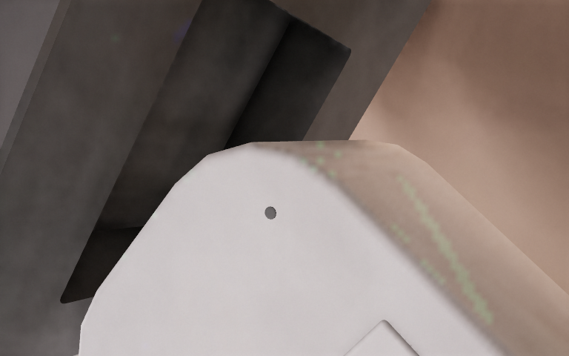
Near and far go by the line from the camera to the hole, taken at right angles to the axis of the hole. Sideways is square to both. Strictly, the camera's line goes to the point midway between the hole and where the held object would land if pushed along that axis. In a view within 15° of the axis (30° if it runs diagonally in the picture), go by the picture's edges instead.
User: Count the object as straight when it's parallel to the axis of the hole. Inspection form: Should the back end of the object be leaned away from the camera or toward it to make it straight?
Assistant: The back end should be leaned 8° toward the camera.

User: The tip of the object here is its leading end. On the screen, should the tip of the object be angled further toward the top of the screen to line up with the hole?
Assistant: No

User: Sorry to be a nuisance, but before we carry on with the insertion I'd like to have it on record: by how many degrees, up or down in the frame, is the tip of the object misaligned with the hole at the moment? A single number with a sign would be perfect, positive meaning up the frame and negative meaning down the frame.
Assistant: +9°

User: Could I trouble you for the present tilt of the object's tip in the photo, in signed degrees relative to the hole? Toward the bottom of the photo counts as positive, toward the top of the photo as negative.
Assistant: -9°

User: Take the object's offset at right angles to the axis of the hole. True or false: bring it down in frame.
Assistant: False

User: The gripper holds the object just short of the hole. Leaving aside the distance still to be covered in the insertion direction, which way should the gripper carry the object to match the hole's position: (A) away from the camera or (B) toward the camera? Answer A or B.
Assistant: A
